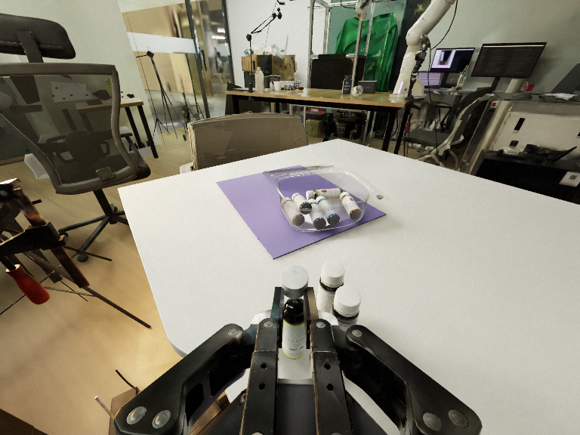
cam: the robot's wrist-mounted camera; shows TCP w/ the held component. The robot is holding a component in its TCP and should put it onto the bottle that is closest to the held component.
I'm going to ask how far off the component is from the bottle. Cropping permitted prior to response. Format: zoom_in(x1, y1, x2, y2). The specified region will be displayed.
zoom_in(240, 240, 340, 340)
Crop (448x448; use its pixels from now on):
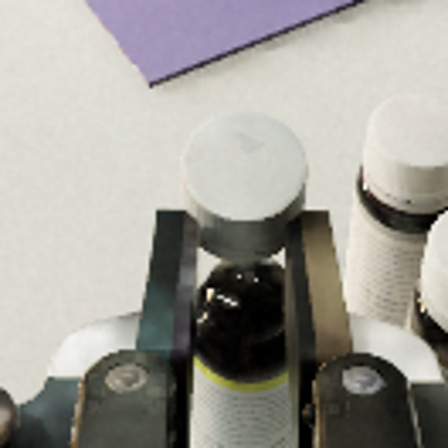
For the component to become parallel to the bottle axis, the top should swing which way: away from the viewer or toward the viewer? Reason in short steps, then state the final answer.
If it were straight, the component would be seen about 40° from end-on
It's seen about 29° from end-on
Its top leans 40 - 29 = 11° toward the viewer, so its leading end points away from the viewer
Answer: away
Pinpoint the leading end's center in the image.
[242, 204]
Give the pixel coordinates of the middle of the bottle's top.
[249, 288]
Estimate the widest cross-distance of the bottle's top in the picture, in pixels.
86 px
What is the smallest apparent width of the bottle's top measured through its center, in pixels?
75 px
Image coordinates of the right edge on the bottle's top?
[292, 290]
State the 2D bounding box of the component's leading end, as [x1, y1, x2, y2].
[180, 151, 303, 263]
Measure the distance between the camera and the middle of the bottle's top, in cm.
20.1 cm
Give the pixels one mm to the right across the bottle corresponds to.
5.4
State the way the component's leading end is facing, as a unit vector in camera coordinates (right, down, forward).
[-0.01, 0.72, 0.69]
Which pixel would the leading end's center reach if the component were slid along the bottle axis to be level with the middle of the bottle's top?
[240, 284]
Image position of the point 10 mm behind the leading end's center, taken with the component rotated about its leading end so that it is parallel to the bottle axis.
[243, 165]
